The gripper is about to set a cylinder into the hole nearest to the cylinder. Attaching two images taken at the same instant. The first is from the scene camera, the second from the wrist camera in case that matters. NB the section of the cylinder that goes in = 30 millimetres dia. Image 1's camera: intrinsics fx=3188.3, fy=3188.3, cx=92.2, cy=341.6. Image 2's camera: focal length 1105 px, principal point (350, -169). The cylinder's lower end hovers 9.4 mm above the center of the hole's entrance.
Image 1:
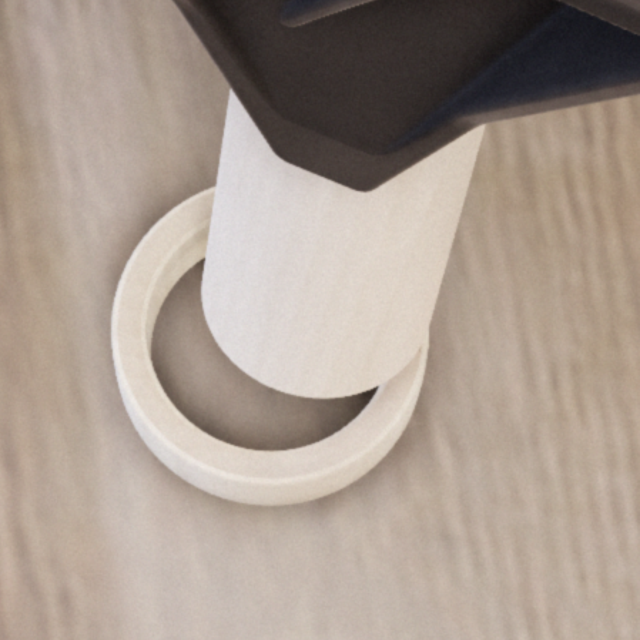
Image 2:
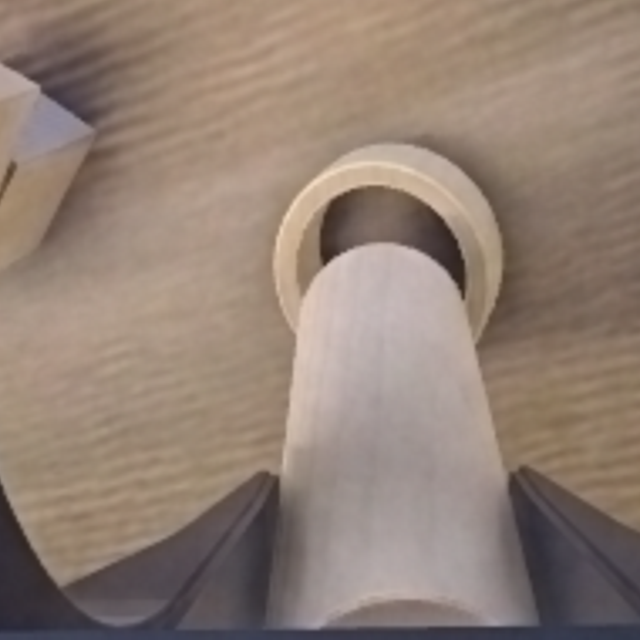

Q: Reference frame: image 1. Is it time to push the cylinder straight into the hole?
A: Not yet. Tilt the cylinder's tail end 5° left and 15° down in the image, pivoting on its leading end. Shift the cylinder 6.1 mm left and 1.9 mm down in the image. Then slide it straight in.
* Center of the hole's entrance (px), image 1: (269, 328)
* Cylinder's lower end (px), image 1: (316, 296)
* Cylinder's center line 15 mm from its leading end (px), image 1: (329, 237)
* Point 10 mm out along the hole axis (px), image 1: (269, 309)
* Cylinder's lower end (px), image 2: (383, 327)
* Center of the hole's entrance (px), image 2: (378, 275)
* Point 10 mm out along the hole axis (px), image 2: (365, 294)
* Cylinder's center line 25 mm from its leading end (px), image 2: (387, 399)
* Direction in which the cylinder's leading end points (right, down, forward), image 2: [0.00, 0.00, 1.00]
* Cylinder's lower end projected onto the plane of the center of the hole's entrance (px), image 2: (395, 307)
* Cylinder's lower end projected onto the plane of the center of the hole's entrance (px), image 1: (315, 313)
